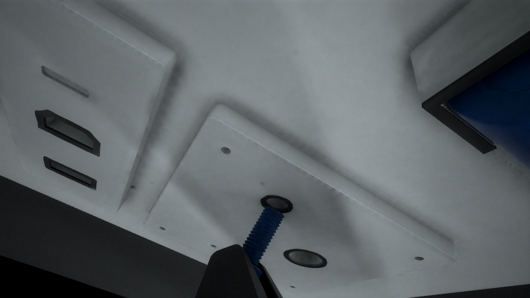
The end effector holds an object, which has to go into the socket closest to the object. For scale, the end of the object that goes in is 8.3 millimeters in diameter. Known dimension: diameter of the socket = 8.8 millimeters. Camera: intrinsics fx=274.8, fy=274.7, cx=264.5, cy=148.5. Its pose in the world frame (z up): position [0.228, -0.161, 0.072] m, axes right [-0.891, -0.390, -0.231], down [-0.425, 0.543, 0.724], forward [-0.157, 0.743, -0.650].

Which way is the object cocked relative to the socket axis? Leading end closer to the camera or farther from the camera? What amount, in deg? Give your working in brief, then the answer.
If it were straight, the object would be seen about 61° from end-on
It's seen about 75° from end-on
Its rear end leans 75 - 61 = 14° farther from the camera, so its leading end points closer to the camera
So: 14 degrees closer
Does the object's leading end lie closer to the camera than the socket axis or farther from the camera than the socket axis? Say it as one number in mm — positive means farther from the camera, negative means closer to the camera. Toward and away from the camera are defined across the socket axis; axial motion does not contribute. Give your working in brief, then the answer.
Leading end at [274, 211], socket at [276, 204]
Gap along the axis ≈ 3.4 mm
Pushed straight in, it lands at [276, 203]
Its miss has a component of 0.7 px closer to the camera
Scale that way ≈ 1.32 px/mm
Offset = 0.7 / 1.32 = 0.5 mm
So: -0.5
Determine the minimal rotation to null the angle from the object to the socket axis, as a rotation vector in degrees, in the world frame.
[17, -12, 0]
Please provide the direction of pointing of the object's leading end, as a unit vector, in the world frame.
[-0.20, -0.30, -0.93]
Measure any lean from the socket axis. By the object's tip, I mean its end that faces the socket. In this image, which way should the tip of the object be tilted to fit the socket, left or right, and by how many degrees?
Left, 17 degrees
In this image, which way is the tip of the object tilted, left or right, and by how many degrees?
Right, 17 degrees
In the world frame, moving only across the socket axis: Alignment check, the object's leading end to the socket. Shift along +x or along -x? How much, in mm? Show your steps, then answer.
Move right ≈ 0.1 mm, along [-0.95, -0.32, 0.00]
Move farther from the camera ≈ 0.5 mm, along [-0.32, 0.95, 0.00]
x: 0.1 × -0.95 + 0.5 × -0.32 = -0.3 mm
So: 0.3 mm -x
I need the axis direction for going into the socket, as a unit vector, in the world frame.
[0.00, 0.00, -1.00]
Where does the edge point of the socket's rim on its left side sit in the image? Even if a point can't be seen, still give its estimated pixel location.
[265, 201]
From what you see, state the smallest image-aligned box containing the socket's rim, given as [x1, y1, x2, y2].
[265, 198, 287, 210]
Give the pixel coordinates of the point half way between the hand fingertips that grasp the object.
[243, 258]
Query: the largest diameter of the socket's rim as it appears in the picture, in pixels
23
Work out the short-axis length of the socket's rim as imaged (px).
12
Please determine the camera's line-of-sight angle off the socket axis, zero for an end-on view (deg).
60
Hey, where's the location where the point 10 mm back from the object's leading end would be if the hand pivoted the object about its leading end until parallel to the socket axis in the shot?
[269, 236]
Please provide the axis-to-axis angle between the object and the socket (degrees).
21
